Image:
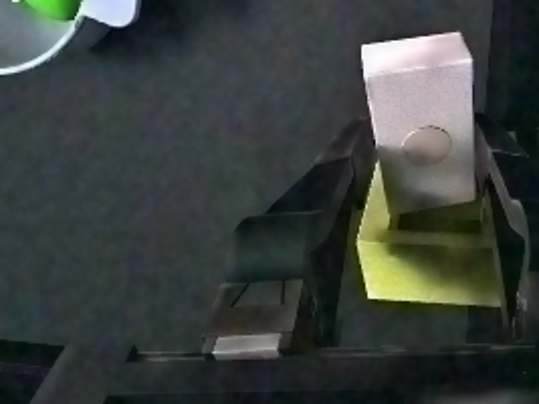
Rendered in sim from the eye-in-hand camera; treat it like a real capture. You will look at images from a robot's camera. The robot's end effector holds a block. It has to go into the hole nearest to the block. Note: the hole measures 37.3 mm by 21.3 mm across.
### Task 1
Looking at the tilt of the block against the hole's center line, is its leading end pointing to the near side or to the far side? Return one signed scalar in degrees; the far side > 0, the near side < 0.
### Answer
0

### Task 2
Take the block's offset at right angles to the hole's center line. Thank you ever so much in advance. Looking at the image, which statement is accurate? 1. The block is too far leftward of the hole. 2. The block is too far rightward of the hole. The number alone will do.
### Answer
1

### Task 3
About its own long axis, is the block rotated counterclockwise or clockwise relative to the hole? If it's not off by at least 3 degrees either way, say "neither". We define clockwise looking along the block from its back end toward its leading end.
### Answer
counterclockwise

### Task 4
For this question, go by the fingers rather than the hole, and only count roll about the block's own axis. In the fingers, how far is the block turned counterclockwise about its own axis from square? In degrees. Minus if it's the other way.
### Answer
9

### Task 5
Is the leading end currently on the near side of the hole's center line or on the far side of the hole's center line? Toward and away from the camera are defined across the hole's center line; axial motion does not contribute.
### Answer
far side

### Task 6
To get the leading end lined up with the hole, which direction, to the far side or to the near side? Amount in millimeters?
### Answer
10.0 mm to the near side

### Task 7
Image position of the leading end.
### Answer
(428, 190)

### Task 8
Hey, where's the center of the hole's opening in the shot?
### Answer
(436, 210)

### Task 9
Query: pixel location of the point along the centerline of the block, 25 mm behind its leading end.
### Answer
(424, 147)

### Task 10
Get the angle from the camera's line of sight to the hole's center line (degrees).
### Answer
40

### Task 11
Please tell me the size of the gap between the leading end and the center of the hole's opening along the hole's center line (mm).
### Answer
1.4

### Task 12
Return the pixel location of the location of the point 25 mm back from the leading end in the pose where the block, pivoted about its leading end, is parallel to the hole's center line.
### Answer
(425, 147)

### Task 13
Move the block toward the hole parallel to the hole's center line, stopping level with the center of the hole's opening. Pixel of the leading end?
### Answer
(428, 192)
